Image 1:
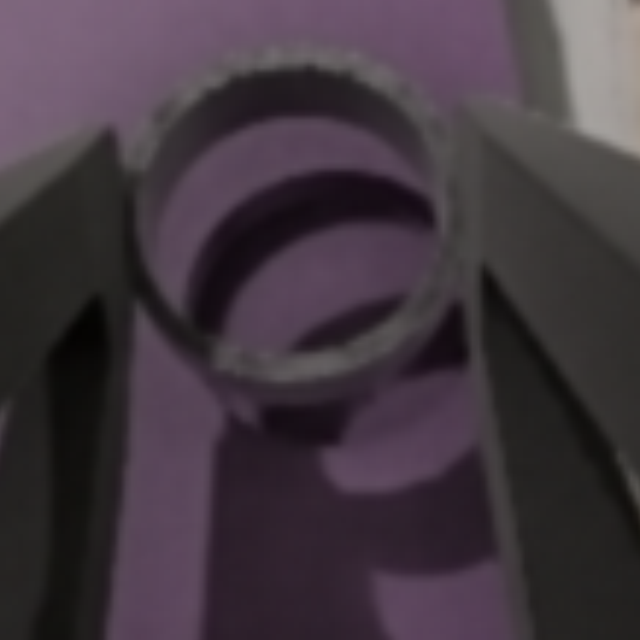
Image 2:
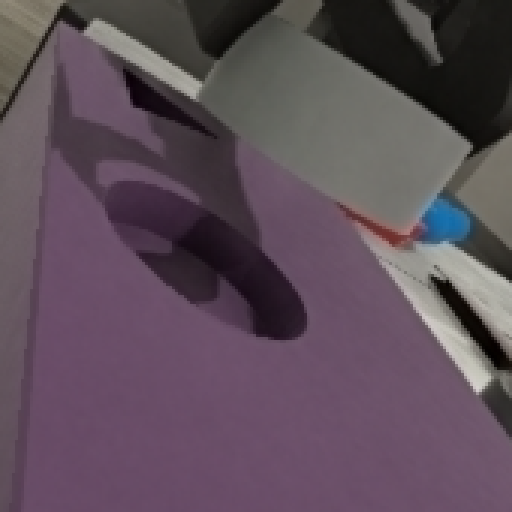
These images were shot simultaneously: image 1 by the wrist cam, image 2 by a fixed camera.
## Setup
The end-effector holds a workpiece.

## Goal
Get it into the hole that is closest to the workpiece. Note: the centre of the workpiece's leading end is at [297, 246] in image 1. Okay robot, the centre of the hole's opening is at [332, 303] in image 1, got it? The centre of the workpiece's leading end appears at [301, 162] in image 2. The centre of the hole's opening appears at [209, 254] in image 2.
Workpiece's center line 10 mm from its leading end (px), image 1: [290, 209]
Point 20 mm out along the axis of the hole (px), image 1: [323, 221]
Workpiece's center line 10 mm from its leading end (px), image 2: [354, 83]
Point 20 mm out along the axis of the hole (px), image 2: [313, 111]
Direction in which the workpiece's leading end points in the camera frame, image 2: [-0.53, 0.82, 0.24]
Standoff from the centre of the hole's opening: 15 mm
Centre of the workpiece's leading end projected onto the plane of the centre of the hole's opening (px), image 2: [226, 263]
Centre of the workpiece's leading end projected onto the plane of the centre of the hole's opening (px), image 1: [307, 303]
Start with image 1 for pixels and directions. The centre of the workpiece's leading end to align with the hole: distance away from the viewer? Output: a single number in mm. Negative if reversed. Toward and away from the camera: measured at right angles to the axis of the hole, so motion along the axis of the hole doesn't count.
0
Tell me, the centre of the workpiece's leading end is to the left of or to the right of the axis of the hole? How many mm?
2 mm left
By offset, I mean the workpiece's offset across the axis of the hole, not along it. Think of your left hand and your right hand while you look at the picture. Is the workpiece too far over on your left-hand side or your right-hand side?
It's too far over on the left-hand side.
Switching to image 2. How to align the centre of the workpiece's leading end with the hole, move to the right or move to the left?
Left
